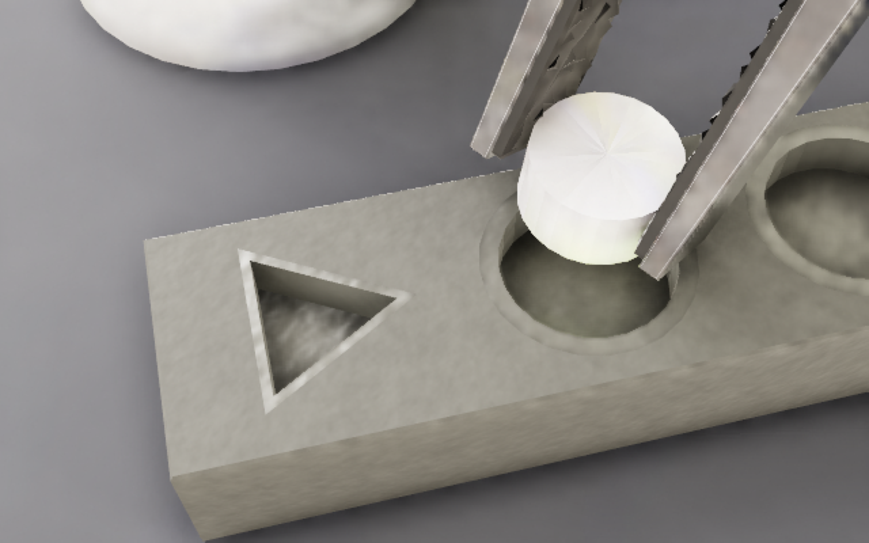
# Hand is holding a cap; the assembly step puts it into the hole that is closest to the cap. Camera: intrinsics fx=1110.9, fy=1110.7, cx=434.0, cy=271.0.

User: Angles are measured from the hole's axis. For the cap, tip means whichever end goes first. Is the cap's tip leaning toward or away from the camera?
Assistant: It's leaning away from the camera.

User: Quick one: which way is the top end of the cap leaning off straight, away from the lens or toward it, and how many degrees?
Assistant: Toward the lens, 2°

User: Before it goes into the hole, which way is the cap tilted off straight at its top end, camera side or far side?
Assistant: Camera side

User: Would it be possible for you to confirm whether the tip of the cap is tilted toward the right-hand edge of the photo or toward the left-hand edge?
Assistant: It is tilted toward the left-hand edge.

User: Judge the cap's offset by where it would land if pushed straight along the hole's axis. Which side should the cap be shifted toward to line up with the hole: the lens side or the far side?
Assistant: the lens side

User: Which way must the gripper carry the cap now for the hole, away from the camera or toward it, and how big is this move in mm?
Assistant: Toward the camera, 10.9 mm.

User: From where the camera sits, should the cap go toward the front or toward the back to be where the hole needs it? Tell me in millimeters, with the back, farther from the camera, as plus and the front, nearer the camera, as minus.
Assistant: -10.9 mm
